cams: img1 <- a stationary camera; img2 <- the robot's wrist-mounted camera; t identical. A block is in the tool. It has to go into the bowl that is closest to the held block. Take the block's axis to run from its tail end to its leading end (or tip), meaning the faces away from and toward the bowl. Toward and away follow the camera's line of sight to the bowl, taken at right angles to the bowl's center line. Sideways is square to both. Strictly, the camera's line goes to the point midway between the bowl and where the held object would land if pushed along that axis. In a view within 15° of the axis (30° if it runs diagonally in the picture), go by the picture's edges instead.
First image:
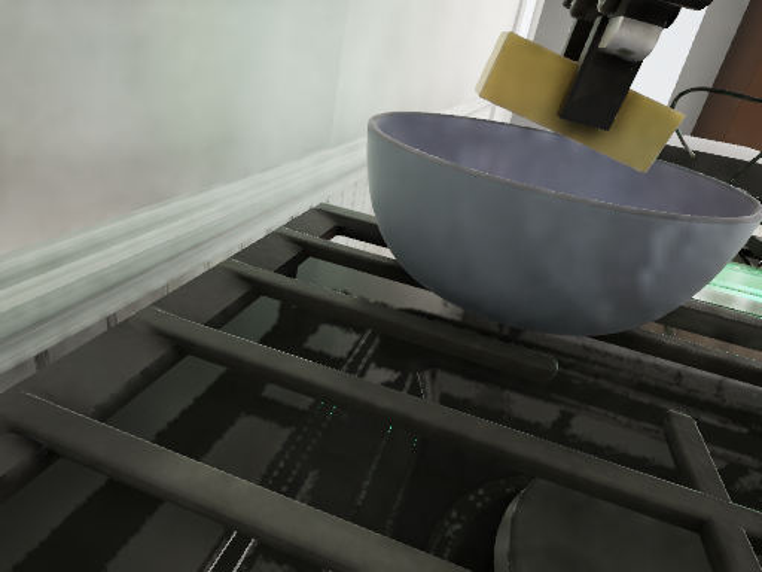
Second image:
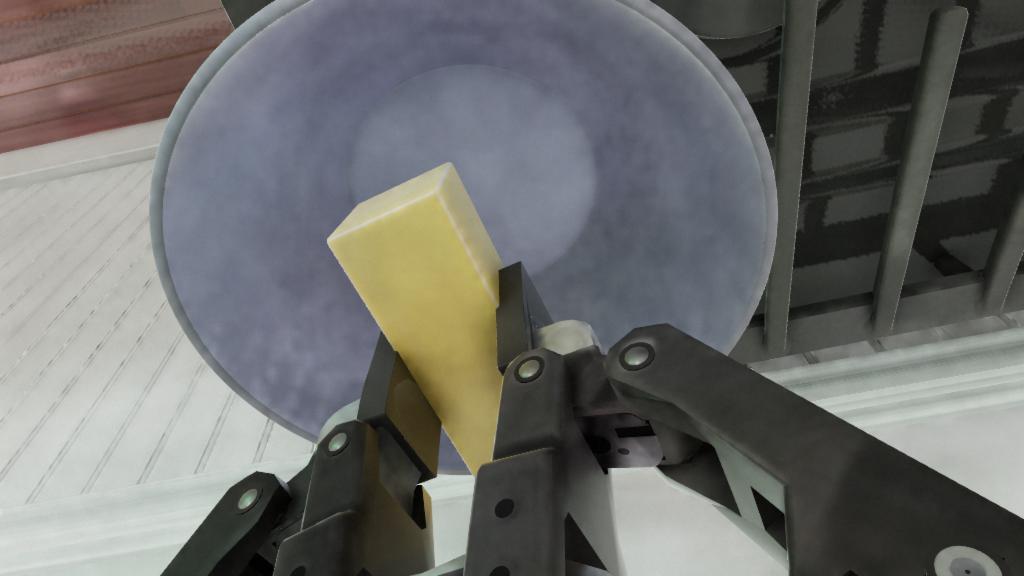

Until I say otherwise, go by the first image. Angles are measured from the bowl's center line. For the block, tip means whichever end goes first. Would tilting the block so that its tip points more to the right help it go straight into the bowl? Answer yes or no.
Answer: yes
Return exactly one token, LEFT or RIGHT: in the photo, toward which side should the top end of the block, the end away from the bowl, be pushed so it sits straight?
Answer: LEFT
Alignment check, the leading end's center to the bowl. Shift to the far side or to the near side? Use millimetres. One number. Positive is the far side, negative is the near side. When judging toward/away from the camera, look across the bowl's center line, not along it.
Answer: 0
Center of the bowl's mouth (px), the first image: [550, 153]
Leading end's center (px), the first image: [556, 130]
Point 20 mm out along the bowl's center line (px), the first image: [564, 108]
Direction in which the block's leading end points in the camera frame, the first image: [-0.38, 0.80, 0.47]
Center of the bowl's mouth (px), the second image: [476, 292]
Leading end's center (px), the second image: [476, 316]
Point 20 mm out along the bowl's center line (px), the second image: [477, 340]
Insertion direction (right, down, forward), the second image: [-0.06, -0.60, 0.79]
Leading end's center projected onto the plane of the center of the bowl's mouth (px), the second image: [476, 293]
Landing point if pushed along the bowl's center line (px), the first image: [549, 153]
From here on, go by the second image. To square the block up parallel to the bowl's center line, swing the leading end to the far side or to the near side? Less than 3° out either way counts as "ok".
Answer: Near side
